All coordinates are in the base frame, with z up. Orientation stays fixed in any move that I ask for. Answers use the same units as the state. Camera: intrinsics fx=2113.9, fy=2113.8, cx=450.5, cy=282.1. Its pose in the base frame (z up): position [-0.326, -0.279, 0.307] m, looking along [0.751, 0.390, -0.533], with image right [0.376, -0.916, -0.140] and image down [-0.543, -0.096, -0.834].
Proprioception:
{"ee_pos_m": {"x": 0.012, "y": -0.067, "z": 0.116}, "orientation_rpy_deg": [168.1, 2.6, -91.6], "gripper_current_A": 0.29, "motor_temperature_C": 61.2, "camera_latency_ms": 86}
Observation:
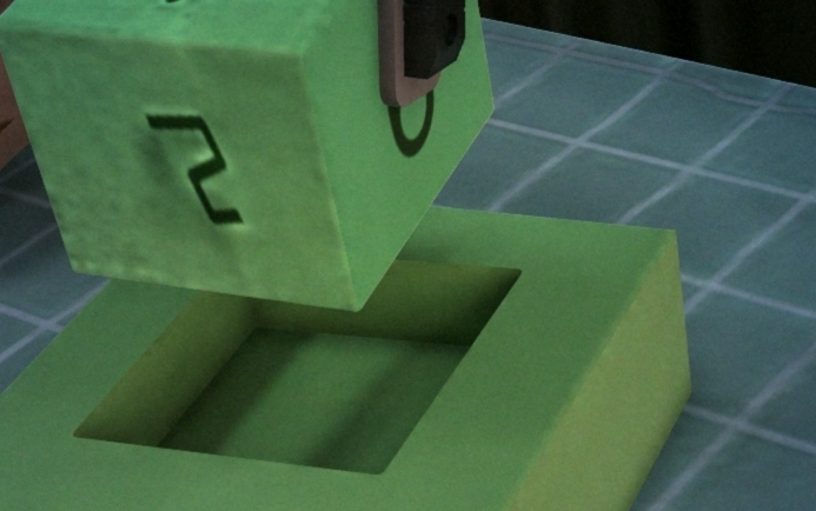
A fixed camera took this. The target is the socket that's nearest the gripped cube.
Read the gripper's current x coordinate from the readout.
0.012 m
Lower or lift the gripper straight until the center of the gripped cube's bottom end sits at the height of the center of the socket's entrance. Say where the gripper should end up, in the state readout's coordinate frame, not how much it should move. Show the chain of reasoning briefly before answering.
Now at {"x": 0.012, "y": -0.067, "z": 0.116}
Move by {"x": 0.000, "y": 0.000, "z": -0.033}
x: 0.012 + 0.000 = 0.012
y: -0.067 + 0.000 = -0.067
z: 0.116 - 0.033 = 0.083
So: {"x": 0.012, "y": -0.067, "z": 0.083}
